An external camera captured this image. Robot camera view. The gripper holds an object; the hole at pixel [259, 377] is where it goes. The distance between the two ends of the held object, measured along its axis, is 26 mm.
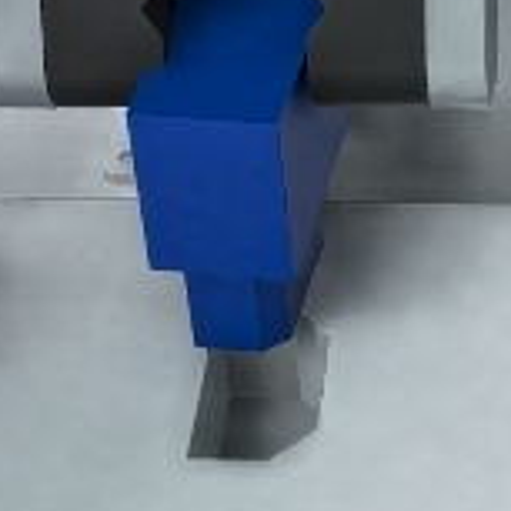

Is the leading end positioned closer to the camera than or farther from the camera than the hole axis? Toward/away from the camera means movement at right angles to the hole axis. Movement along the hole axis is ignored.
Farther
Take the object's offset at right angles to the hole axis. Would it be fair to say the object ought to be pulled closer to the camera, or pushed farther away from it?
pulled
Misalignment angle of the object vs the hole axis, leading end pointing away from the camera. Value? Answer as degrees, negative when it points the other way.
-1
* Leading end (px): [263, 287]
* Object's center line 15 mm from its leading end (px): [247, 152]
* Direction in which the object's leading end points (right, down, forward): [0.00, 0.79, 0.61]
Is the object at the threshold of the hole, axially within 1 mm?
Yes
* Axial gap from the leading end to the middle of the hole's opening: 0.4 mm
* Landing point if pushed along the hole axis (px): [263, 291]
